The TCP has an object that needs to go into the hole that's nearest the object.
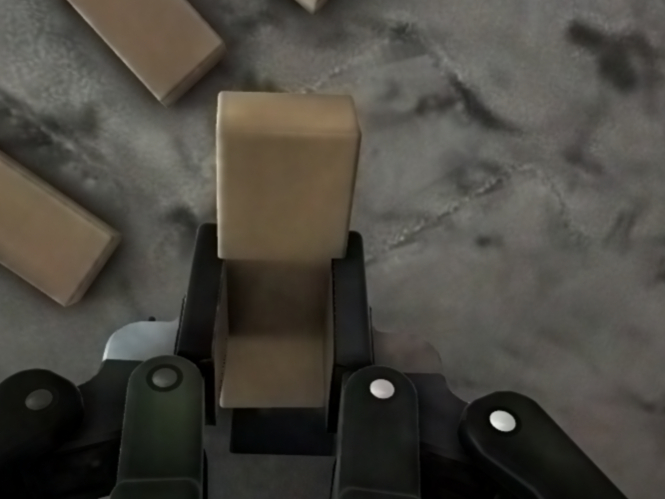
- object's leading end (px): [272, 385]
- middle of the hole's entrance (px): [285, 429]
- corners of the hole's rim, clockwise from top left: [233, 404], [336, 408], [340, 456], [229, 453]
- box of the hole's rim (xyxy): [229, 404, 340, 456]
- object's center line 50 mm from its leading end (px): [281, 223]
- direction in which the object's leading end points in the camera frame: [-0.06, 0.76, 0.65]
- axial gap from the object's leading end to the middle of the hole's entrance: 0.76 cm
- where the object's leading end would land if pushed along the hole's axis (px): [271, 407]
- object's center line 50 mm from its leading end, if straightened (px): [280, 209]
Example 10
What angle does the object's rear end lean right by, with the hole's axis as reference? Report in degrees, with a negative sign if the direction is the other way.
0
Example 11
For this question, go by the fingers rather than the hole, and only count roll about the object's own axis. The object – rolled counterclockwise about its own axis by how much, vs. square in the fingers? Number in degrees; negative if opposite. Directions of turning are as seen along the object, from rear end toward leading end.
+4
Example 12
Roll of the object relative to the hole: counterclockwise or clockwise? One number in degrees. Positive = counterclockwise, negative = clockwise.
+3
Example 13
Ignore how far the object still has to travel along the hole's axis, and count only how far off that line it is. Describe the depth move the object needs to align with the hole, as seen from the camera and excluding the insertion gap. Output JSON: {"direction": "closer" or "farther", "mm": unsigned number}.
{"direction": "closer", "mm": 7.2}
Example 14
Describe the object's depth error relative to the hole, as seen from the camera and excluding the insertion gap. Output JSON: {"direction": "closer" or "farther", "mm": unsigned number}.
{"direction": "farther", "mm": 7.2}
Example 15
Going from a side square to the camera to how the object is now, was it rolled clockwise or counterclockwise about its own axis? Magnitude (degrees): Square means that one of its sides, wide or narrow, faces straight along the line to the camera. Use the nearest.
counterclockwise, 4 degrees
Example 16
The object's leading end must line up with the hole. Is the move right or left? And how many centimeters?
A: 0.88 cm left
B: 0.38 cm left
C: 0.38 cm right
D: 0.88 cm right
C
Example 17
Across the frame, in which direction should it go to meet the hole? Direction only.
right
